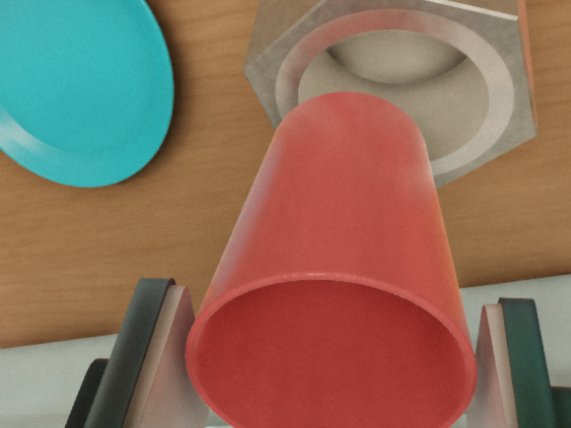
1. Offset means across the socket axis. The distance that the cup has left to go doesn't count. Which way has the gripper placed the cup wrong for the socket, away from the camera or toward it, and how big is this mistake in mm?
Away from the camera, 6.4 mm.

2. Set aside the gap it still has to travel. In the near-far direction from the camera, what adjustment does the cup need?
Move it nearer the camera.

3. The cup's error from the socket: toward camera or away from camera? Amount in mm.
Away from camera, 6.4 mm.

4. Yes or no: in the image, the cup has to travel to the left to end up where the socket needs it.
No

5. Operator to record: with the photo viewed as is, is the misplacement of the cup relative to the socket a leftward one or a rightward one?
Leftward

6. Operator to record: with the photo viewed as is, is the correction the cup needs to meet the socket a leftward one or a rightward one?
Rightward

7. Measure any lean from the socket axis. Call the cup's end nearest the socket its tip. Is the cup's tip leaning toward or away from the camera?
It's leaning away from the camera.

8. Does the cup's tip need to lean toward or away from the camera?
It needs to lean toward the camera.
